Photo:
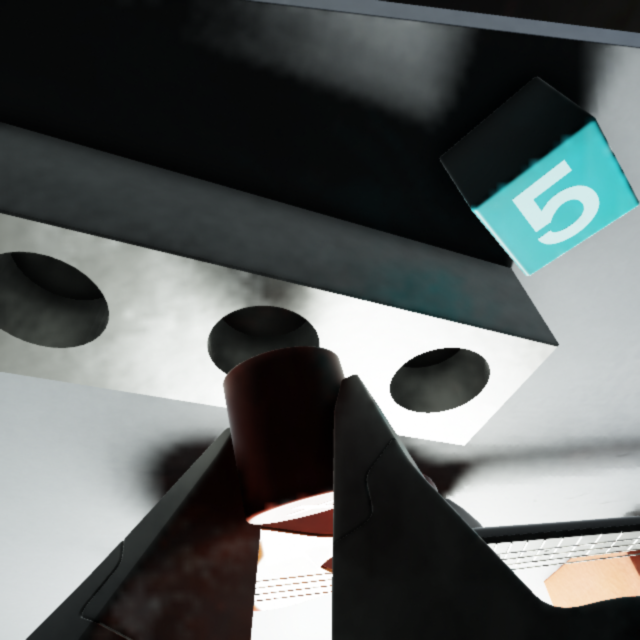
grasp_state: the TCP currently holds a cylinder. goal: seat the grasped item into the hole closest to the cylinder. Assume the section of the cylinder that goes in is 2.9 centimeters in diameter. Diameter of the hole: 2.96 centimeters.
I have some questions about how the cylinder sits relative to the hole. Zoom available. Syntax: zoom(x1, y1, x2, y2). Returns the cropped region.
zoom(100, 220, 440, 560)
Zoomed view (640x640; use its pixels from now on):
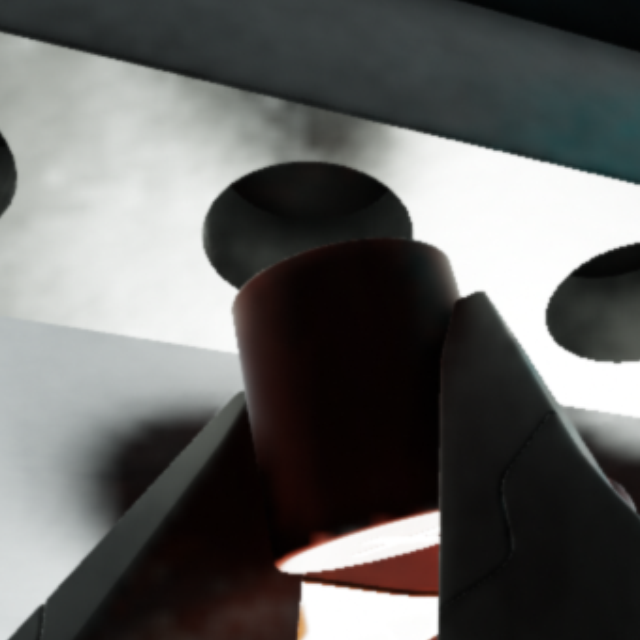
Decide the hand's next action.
Swing the cylinder's rear end 11.7 degrees to the left and 18.6 degrees nearer to the camera, pivoting on its leading end. Shift the cylinder 0.5 cm to the left and 0.3 cm further from the camera. Then slide it straight in.
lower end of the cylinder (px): (342, 285)
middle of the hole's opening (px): (308, 240)
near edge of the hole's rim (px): (308, 159)
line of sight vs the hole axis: 45.1 degrees
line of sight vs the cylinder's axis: 67.3 degrees
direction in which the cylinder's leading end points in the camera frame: [-0.24, -0.85, 0.46]
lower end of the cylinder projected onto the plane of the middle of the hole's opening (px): (341, 225)
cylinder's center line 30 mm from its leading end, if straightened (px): (344, 498)
